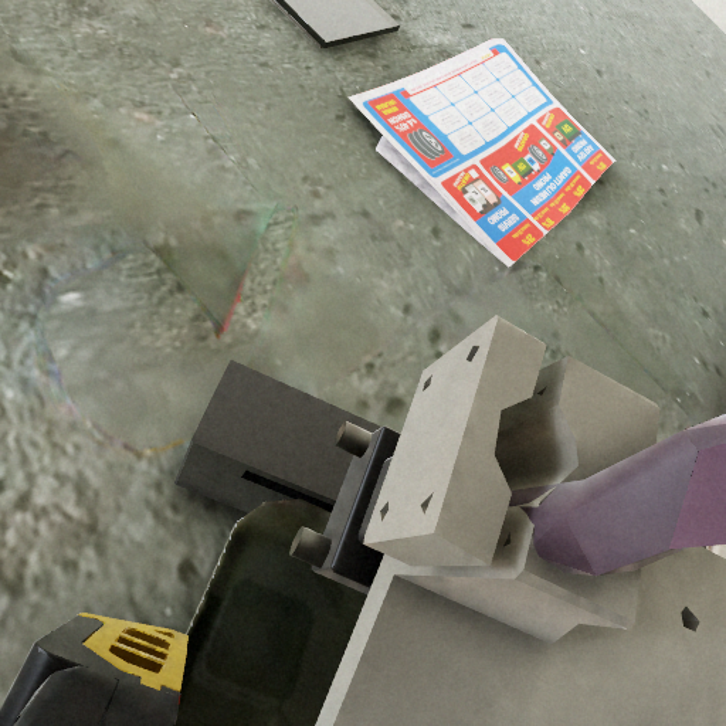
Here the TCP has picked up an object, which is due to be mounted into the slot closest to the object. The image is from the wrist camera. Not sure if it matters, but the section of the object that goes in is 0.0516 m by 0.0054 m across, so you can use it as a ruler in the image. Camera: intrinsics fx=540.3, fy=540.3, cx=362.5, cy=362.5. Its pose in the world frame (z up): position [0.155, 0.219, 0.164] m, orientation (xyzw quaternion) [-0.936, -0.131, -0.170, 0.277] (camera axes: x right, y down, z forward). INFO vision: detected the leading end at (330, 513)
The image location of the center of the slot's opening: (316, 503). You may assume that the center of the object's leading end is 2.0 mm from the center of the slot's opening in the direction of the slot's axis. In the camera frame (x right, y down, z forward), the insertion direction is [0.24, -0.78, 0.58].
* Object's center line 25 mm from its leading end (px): (306, 588)
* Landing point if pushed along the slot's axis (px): (331, 508)
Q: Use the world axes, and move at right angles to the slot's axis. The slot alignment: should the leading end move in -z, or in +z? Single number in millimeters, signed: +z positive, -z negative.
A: -1
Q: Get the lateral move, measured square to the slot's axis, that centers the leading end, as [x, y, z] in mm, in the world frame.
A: [-5.2, 0.5, -1.1]
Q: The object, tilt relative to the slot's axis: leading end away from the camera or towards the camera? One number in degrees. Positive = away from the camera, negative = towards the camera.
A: -0.9
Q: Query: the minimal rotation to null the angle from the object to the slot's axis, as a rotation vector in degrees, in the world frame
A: [-1, 0, 1]
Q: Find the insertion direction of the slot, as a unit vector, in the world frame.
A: [0.09, 1.00, 0.00]
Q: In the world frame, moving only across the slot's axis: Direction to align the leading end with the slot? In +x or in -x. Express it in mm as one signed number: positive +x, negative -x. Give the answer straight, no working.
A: -5
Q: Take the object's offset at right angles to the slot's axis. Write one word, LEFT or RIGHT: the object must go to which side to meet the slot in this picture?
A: LEFT
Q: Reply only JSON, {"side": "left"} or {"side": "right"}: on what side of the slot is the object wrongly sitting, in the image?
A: {"side": "right"}
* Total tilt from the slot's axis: 1.7°
